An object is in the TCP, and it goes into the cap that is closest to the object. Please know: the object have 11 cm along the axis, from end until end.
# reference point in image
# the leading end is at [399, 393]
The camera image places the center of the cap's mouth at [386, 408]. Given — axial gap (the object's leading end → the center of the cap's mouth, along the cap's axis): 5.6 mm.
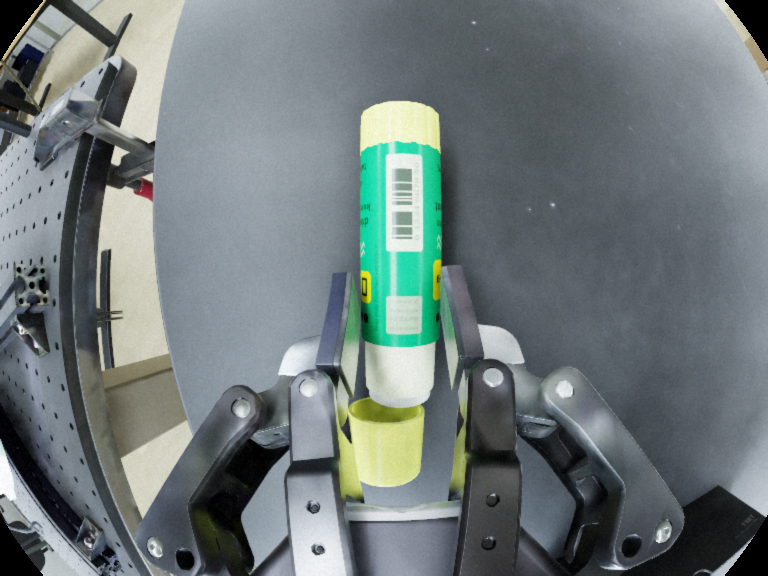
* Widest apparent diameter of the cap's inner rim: 68 px
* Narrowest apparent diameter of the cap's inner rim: 25 px
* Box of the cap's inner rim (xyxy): [351, 397, 419, 422]
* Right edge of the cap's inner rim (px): [420, 409]
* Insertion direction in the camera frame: [-0.01, 1.00, 0.00]
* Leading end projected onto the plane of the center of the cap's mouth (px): [399, 406]
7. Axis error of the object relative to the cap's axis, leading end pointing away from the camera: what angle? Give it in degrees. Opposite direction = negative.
7
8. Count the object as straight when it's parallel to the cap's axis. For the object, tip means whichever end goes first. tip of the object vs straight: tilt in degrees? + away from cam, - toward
+7°
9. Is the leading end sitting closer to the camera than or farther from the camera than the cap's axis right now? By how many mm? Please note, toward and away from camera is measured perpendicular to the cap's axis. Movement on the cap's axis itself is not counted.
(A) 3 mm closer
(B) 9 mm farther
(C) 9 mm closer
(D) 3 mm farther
D
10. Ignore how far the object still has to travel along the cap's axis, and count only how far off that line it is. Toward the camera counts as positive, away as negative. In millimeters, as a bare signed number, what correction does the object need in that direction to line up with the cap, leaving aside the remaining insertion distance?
3
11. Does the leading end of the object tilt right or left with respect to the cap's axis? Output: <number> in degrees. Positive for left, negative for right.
-1
